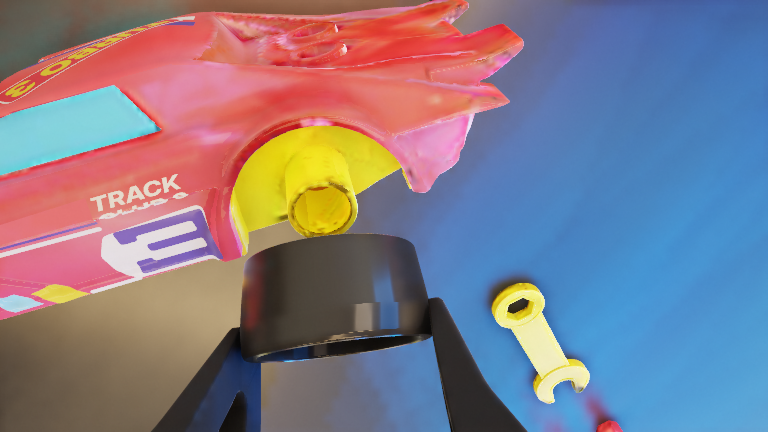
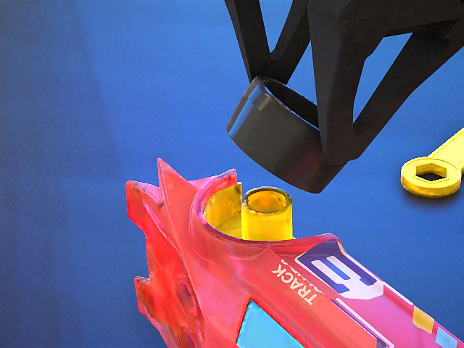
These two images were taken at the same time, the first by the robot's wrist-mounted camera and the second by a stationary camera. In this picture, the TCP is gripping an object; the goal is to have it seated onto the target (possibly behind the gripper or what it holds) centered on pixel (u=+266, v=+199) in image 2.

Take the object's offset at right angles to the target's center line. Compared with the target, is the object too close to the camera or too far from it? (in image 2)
Too far

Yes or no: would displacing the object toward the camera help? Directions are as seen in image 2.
Yes

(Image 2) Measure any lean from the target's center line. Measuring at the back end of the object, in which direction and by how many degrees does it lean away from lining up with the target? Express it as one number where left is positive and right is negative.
-34.6°

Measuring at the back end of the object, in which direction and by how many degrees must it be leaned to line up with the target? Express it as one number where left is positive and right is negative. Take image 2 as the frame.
+34.6°

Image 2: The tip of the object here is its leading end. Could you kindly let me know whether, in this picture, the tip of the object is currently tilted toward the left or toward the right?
The tip is tilted toward the left.

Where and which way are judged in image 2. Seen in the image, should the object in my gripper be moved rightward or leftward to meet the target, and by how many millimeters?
Leftward, 3.1 mm

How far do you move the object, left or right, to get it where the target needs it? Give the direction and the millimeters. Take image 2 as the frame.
3.1 mm left

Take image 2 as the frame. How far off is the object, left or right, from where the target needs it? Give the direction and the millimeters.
3.1 mm right

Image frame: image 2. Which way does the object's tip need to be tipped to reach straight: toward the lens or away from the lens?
Away from the lens, by 15.2°.
